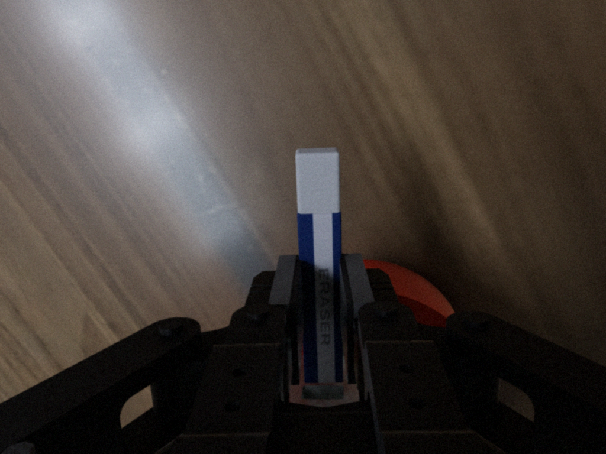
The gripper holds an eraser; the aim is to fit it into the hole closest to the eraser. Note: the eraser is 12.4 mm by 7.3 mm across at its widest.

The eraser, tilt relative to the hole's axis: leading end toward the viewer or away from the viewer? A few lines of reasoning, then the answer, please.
If it were straight, the eraser would be seen about 61° from end-on
It's seen about 52° from end-on
Its back end leans 61 - 52 = 9° toward the viewer, so its leading end points away from the viewer
Answer: away

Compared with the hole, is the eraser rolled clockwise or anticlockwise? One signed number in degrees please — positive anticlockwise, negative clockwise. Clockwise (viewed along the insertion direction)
4

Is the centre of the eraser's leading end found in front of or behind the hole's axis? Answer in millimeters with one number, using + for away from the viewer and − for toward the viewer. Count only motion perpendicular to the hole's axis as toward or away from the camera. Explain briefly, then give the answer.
Leading end at (323, 376), hole at (322, 392)
Gap along the axis ≈ 3.3 mm
Pushed straight in, it lands at (323, 385)
Its miss has a component of 6.6 px away from the viewer
Scale that way ≈ 1.63 px/mm
Offset = 6.6 / 1.63 = 4.0 mm
Answer: 4.0

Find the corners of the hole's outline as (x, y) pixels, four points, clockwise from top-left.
(303, 385), (343, 385), (343, 399), (300, 399)

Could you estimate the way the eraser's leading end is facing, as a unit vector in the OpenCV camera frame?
[0.04, 0.93, 0.37]

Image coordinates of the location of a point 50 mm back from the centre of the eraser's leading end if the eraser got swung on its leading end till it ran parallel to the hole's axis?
(318, 227)
